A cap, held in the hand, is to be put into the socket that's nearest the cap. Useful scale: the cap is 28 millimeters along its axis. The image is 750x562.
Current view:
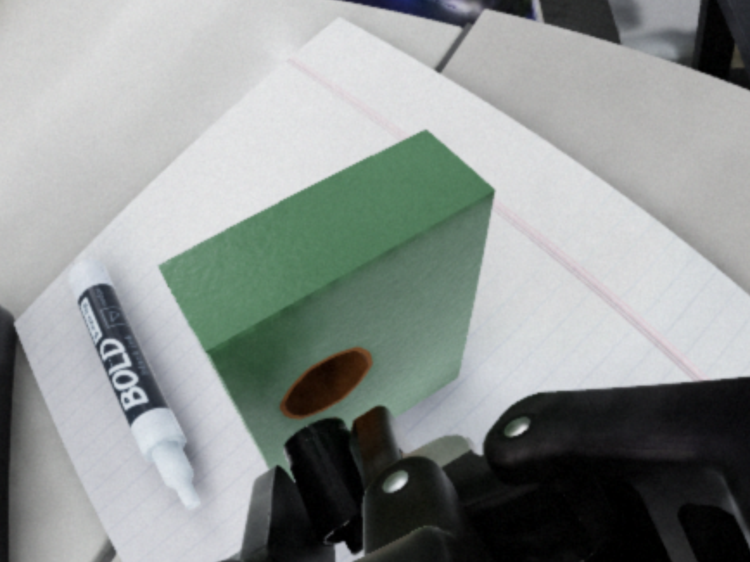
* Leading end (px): (313, 435)
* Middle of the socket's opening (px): (327, 384)
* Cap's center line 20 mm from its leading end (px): (354, 514)
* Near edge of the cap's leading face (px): (305, 425)
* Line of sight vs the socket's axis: 65.8°
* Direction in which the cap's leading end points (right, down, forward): [-0.42, -0.71, 0.56]
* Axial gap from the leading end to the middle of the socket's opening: 9 mm
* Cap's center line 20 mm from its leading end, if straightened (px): (362, 509)
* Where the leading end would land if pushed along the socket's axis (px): (293, 405)
